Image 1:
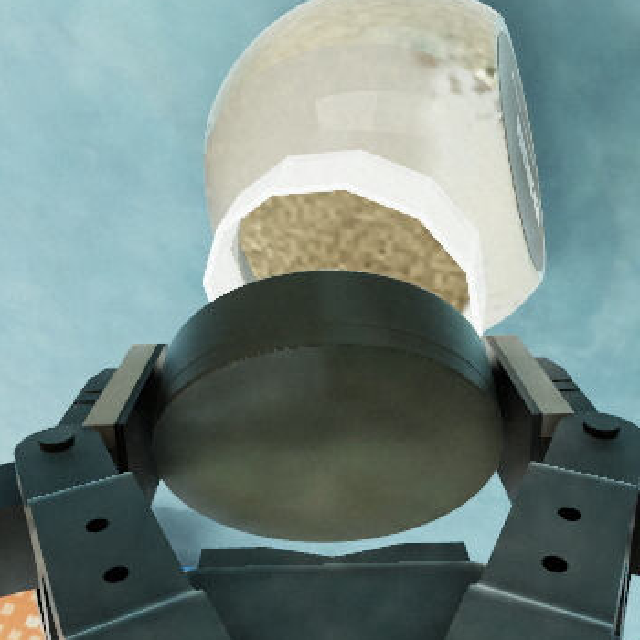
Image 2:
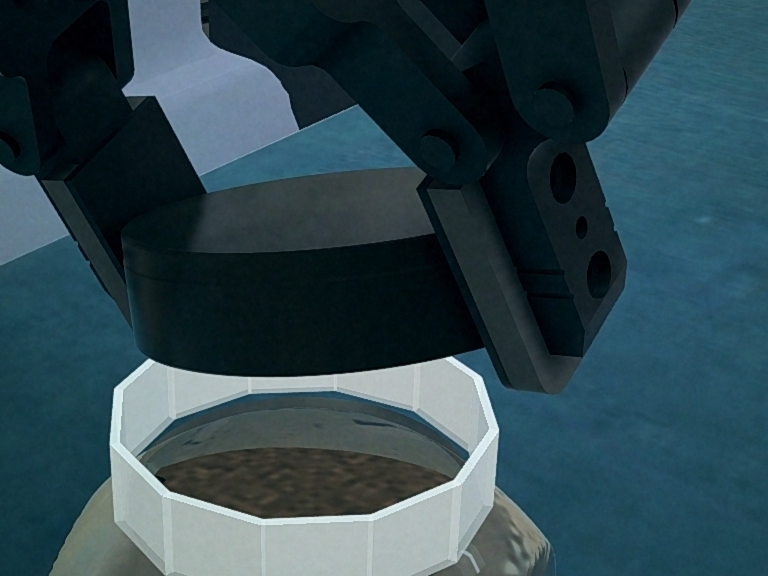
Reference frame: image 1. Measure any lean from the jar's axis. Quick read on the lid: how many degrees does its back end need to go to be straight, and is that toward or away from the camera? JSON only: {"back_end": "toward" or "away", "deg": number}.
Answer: {"back_end": "toward", "deg": 4}
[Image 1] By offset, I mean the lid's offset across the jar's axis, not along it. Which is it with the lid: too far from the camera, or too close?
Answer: Too far from the camera, 11 mm.
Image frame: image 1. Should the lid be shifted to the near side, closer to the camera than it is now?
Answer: Yes
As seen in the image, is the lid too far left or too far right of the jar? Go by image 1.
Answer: Too far right
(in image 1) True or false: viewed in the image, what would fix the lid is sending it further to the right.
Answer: False
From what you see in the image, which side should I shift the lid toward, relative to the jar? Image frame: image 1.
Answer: The left
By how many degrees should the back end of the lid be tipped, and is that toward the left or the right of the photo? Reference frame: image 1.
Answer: 16°, toward the left.
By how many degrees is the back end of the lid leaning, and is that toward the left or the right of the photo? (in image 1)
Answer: 16°, toward the right.
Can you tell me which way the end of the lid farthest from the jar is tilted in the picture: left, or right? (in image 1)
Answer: Right
